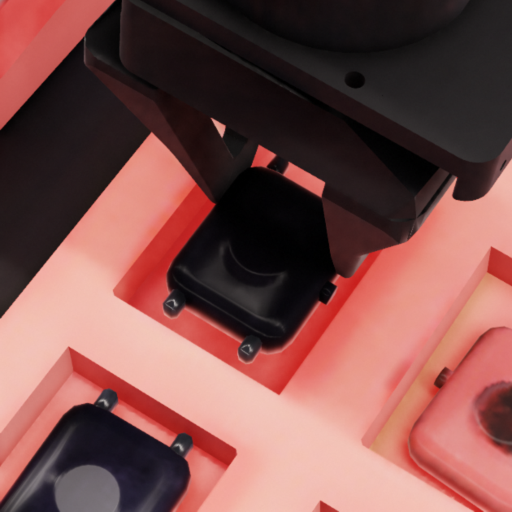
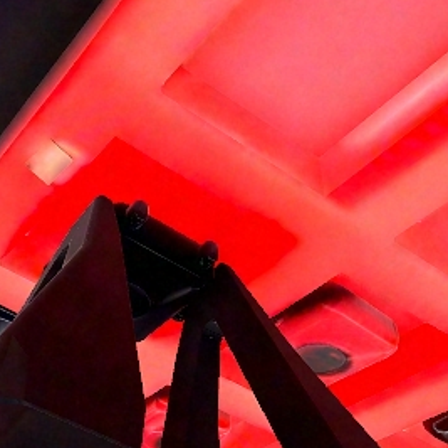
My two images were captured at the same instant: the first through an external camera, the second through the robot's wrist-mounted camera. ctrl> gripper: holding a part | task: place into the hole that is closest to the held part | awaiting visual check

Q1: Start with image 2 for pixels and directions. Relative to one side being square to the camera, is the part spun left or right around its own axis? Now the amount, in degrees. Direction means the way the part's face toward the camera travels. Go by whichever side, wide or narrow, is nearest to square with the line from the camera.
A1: 26 deg right
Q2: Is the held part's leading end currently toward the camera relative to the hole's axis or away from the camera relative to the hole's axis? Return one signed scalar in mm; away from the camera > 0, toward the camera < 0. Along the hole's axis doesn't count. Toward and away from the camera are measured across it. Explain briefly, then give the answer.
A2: Image 2: leading end at (126, 265), hole at (129, 249)
Image 1: leading end at (263, 265), hole at (266, 247)
Let g be the gap along the axis, d the offset away from image 2's camera, and s the offset to the right in image 2
s ≈ 0.1 mm
In image 2 it looks 4.2 mm out along the axis: 0.78 g + 0.63 d = 4.2
In image 1 it looks -4.2 mm out along the axis: 0.43 g - 0.89 d - 0.11 s = -4.2
Solving: g = 1.1 mm, d = 5.3 mm
Answer: 5.3
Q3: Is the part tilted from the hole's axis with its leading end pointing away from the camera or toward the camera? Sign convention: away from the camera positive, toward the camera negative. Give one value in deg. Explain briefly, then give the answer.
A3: If it were straight, the part would be seen about 52° from end-on
It's seen about 51° from end-on
Its tail end leans 52 - 51 = 1° toward the camera, so its leading end points away from the camera
Answer: 1
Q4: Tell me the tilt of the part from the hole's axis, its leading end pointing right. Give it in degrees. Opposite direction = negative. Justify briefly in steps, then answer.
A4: Leading end at (126, 265)
10 mm back along its center line: (120, 297)
If it were straight, that would be at (119, 297)
The difference has a component of 0.4 px right
At about 3.96 px/mm, that's 0.4 / 3.96 = 0.1 mm
Its tail end leans asin(0.1 / 10) = 1° that way, so its leading end points left
Answer: -1
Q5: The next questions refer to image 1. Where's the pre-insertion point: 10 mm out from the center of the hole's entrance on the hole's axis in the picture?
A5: (266, 229)
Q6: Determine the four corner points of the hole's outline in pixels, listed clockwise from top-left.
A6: (254, 108), (416, 204), (278, 398), (109, 293)
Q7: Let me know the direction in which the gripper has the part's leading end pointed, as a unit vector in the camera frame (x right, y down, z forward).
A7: [-0.09, 0.48, 0.88]
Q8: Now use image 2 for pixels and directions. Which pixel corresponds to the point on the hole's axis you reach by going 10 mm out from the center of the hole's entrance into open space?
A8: (122, 281)
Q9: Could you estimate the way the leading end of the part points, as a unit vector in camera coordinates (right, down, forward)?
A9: [0.08, -0.54, 0.84]
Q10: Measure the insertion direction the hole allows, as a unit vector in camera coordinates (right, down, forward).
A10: [0.10, -0.56, 0.82]
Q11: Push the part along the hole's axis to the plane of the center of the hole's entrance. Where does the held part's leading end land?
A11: (127, 261)
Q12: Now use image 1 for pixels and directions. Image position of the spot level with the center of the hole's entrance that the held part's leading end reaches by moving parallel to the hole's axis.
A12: (263, 267)
